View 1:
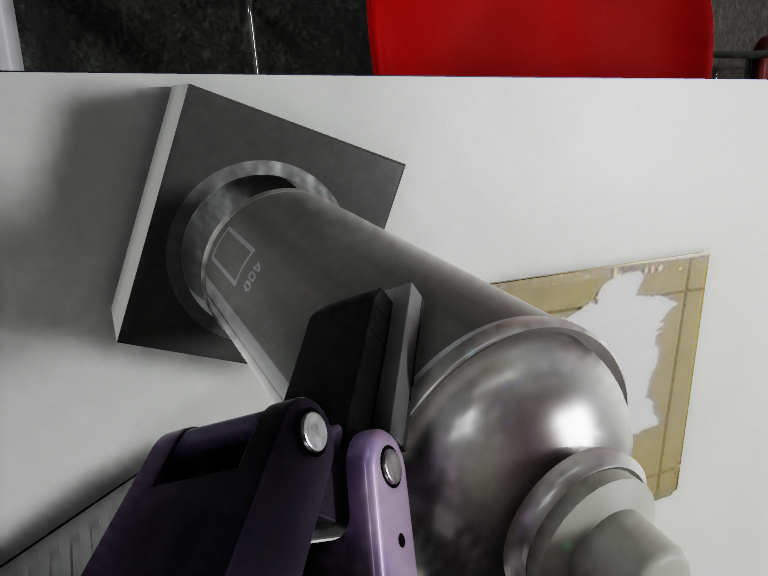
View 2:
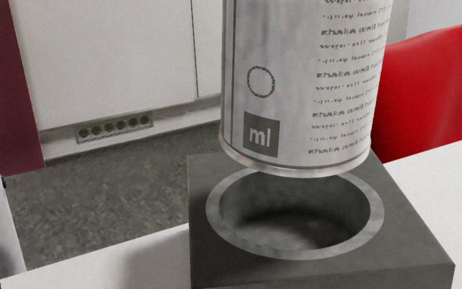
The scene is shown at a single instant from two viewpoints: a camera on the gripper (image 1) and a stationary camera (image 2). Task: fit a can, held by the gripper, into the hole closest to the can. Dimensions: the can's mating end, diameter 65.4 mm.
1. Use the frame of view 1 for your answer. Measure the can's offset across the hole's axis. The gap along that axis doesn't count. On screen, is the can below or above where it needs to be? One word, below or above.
above
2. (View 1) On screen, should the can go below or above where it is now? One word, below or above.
below
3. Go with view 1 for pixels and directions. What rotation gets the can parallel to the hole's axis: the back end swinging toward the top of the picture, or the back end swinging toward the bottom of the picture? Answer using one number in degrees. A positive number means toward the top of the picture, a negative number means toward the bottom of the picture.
4
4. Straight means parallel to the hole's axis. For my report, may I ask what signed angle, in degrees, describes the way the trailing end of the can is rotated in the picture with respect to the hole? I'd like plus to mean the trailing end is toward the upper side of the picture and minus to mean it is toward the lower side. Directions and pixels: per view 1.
-4°
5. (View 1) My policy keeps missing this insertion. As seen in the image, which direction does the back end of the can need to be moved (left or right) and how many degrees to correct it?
Left, 2 degrees
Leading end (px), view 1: x=285, y=270
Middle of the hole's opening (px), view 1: x=263, y=254
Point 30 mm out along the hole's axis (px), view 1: x=282, y=270
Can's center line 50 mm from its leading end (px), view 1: x=335, y=315
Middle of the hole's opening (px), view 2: x=293, y=203
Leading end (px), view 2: x=293, y=138
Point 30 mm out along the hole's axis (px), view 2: x=294, y=145
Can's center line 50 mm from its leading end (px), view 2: x=303, y=25
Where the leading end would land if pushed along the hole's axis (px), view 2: x=292, y=202
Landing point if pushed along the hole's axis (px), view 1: x=263, y=252
